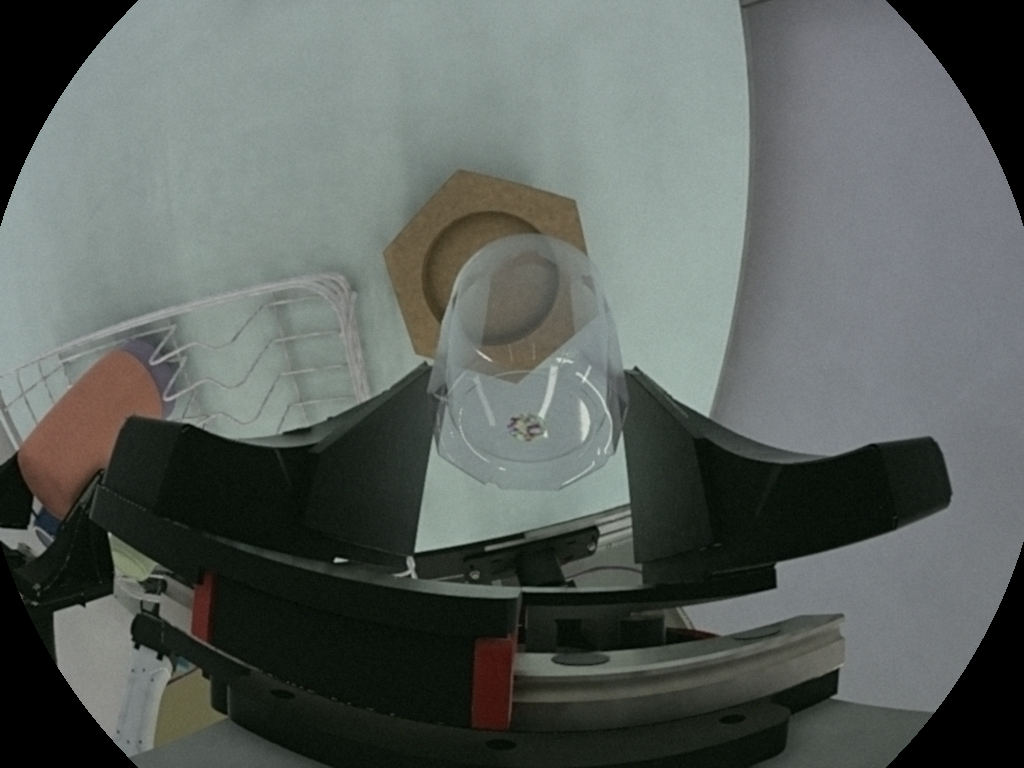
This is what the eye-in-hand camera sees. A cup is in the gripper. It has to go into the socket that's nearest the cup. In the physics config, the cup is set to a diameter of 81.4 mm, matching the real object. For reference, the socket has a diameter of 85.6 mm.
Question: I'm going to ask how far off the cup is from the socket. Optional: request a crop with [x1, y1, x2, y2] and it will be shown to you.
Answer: [330, 190, 690, 550]
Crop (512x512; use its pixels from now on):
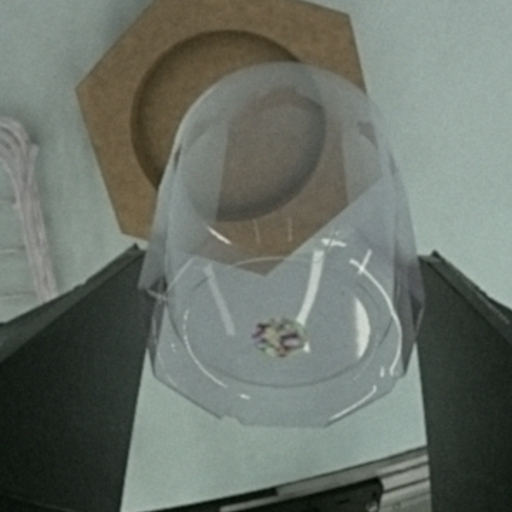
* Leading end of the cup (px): (284, 168)
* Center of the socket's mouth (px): (225, 128)
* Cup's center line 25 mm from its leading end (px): (283, 202)
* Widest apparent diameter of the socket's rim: 197 px
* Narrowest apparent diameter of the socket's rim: 192 px
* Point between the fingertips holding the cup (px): (281, 239)
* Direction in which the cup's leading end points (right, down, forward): [0.06, -0.61, 0.79]
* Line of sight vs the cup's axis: 26°
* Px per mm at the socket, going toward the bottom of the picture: 2.3
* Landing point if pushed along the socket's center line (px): (287, 150)
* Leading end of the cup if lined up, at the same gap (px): (211, 142)
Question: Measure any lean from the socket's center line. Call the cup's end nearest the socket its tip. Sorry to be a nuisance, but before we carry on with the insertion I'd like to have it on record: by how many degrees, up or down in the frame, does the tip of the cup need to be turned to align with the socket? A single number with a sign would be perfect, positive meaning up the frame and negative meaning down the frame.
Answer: -13°
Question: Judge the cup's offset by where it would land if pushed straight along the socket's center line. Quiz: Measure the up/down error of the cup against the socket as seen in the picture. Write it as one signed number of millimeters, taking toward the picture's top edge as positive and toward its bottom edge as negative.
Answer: -9.3 mm
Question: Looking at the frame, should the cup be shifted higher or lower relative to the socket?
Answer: Higher
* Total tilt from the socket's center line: 13°
